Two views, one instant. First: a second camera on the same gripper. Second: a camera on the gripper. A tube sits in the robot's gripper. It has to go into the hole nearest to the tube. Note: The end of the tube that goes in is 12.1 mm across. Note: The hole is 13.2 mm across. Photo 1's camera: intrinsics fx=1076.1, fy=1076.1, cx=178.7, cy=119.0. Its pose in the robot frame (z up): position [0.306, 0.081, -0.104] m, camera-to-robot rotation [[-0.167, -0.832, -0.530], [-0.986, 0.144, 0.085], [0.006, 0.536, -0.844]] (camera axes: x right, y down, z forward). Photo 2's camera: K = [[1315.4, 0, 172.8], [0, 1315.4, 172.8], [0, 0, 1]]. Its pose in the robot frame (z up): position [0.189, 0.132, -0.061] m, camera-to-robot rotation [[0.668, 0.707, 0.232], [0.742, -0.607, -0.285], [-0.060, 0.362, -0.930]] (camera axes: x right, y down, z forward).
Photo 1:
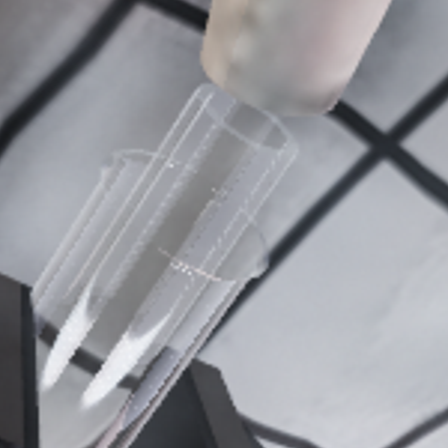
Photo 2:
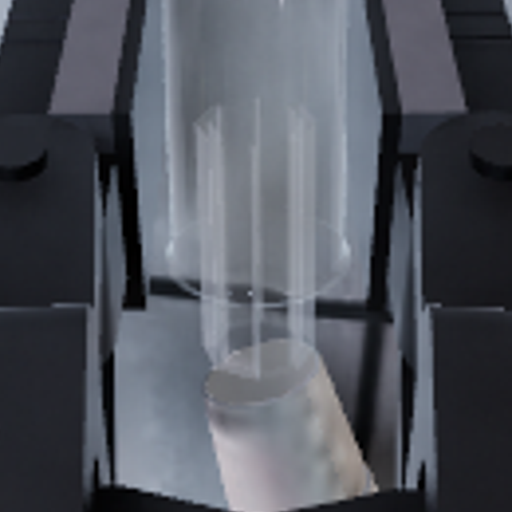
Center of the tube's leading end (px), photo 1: x=248, y=119
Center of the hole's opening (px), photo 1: x=268, y=78
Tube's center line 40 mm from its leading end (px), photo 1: x=68, y=388
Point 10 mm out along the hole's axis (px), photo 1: x=239, y=156
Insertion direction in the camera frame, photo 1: [0.26, -0.82, -0.50]
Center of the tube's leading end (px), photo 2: x=258, y=346
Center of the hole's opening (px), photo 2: x=260, y=371
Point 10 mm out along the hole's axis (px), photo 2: x=237, y=300
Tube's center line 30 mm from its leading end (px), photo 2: x=255, y=115
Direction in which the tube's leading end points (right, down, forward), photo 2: [0.04, 0.88, 0.46]
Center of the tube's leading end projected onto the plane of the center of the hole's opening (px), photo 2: x=268, y=377
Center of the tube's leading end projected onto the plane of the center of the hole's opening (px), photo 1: x=260, y=84

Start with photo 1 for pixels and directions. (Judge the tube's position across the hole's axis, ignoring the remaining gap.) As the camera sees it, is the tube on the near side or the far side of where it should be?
the near side

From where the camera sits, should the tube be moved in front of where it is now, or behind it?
behind

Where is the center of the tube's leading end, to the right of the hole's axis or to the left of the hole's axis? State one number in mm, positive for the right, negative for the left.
-0.5

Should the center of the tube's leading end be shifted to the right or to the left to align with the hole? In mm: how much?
Right, 0.5 mm

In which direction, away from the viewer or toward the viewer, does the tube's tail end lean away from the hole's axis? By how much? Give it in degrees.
Toward, 9 deg

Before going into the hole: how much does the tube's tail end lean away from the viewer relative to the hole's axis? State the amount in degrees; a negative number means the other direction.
-9

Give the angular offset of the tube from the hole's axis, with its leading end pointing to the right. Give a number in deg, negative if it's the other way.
13

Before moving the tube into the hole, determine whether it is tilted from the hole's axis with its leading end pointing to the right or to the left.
Right

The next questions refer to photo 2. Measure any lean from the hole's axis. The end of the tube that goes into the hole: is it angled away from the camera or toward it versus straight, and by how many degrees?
Away from the camera, 8°
